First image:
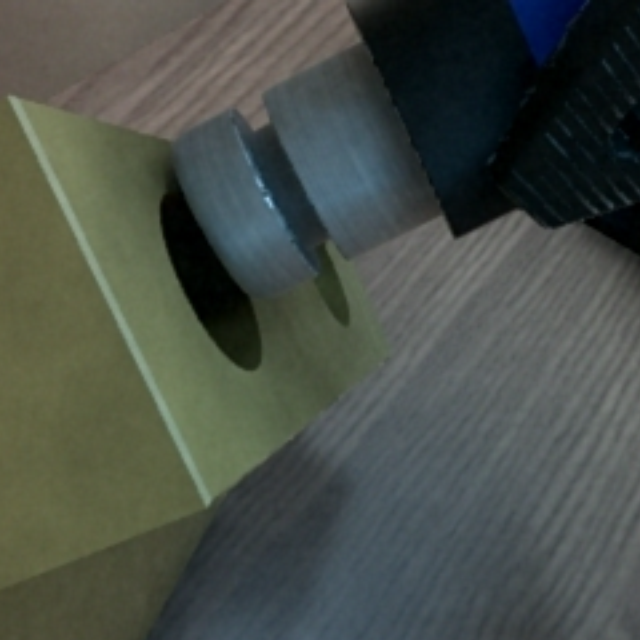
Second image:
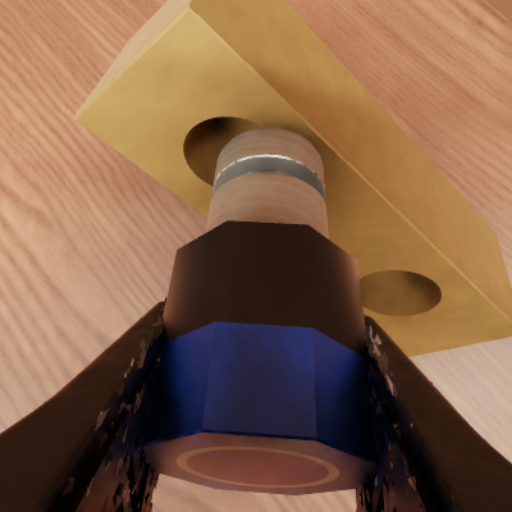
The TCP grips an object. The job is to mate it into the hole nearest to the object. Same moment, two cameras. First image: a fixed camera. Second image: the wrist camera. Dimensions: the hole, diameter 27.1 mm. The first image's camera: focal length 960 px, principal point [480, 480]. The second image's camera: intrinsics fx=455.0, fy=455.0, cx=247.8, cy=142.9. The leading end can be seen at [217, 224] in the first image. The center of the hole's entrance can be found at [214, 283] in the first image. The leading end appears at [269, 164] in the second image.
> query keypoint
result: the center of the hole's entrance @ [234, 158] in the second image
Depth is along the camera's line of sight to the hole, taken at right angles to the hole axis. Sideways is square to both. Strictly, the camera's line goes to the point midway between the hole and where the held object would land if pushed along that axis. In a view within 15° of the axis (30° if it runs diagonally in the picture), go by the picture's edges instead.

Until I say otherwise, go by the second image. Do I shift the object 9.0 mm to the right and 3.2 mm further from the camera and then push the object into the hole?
Not yet. That move goes the wrong way. Tilt the object's back end 6.0° to the left, pivoting on its leading end. Move the object 9.0 mm to the left and 3.2 mm further from the camera. Then slide it straight in.

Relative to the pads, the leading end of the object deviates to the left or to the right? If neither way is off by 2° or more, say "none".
none
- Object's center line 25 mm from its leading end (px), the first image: [370, 147]
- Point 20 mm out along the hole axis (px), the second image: [217, 218]
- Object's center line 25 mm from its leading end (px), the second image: [266, 250]
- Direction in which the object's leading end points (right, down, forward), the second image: [0.06, -0.68, 0.73]
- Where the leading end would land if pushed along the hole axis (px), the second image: [271, 157]
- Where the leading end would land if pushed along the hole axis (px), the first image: [202, 230]

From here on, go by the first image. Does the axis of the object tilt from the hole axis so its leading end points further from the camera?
No

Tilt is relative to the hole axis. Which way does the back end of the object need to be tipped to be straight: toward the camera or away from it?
The back end needs to be tipped toward the camera.
